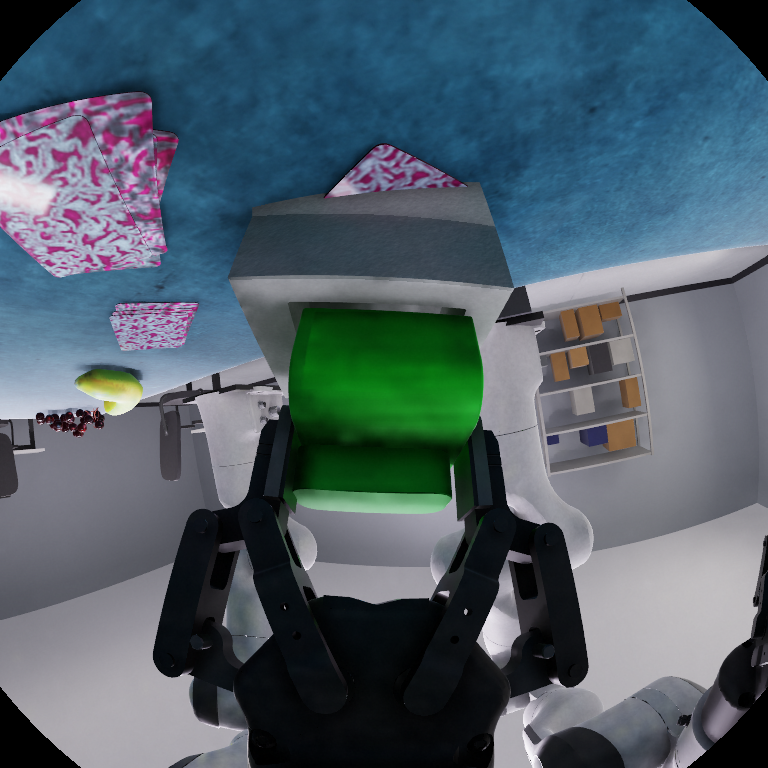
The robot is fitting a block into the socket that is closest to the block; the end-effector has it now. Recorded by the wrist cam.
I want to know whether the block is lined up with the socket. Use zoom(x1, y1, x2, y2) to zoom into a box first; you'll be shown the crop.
zoom(260, 210, 620, 570)
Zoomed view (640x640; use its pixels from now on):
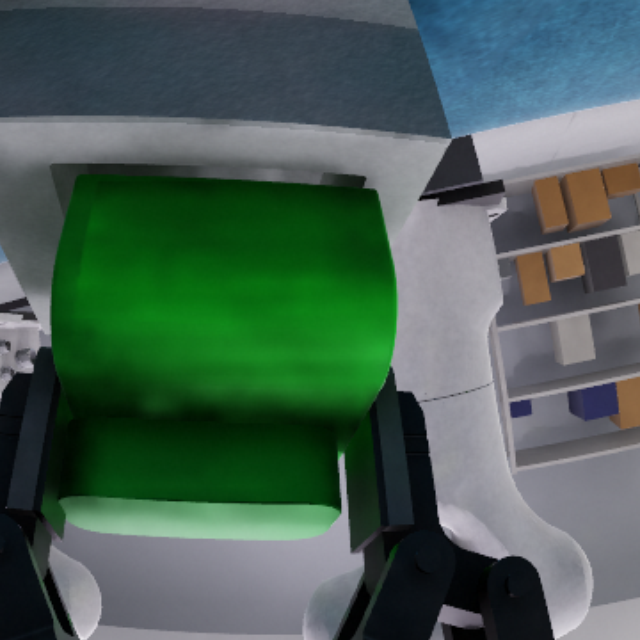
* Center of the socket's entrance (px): [203, 251]
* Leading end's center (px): [220, 277]
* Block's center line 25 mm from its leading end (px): [218, 369]
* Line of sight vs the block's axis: 51°
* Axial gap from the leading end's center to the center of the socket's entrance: 7.4 mm
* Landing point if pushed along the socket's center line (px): [220, 250]
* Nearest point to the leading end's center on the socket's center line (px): [202, 278]
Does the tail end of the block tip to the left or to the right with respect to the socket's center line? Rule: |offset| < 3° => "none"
none
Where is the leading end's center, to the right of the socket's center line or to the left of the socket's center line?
Right
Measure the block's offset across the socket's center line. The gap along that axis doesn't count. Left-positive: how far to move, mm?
4.2 mm
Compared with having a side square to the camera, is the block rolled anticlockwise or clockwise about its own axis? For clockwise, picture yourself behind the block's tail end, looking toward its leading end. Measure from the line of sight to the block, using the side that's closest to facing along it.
Clockwise
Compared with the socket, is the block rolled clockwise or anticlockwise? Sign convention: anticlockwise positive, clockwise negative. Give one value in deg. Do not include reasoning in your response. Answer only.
1
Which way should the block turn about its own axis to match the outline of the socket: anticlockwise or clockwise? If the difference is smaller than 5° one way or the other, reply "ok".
ok
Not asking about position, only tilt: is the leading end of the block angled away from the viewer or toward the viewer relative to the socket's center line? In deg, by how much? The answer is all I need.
Away, 11°
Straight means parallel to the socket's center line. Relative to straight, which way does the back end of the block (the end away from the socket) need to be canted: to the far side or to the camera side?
Far side
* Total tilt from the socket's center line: 11°
